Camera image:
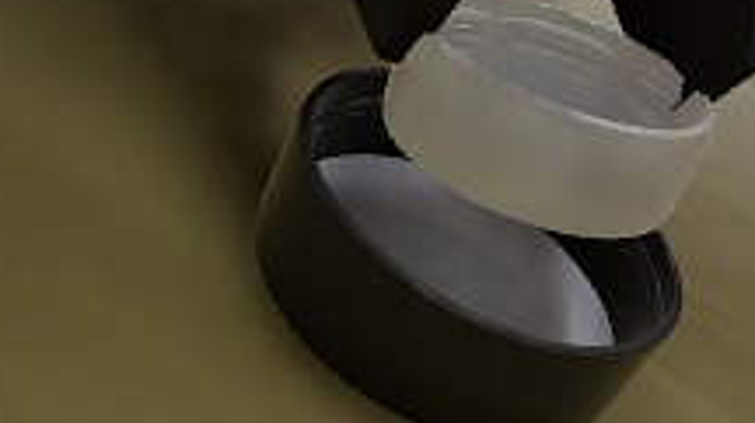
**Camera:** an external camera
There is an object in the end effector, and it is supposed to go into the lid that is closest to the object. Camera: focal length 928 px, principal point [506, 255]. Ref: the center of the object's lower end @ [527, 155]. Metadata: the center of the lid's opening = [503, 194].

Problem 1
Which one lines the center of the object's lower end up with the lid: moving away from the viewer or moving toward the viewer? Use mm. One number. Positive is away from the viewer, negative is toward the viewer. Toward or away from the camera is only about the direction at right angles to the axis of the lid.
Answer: -0.3

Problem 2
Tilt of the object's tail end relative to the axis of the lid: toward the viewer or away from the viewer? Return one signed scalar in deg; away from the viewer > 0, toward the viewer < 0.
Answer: 2.3

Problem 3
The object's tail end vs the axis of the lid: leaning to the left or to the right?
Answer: Left

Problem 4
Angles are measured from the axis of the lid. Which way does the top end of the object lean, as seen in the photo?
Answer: Left

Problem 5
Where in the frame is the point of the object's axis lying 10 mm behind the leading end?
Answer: [564, 63]

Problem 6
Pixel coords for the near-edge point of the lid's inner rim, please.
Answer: [441, 295]

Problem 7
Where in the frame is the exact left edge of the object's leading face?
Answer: [388, 95]

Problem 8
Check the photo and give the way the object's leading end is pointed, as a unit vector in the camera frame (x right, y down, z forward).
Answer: [-0.33, 0.81, 0.49]

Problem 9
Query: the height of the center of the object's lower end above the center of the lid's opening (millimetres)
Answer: 4.9 mm

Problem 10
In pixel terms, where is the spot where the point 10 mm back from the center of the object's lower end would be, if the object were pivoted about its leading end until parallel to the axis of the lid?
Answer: [579, 72]

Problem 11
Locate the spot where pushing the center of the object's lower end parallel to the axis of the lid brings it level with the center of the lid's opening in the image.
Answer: [504, 193]
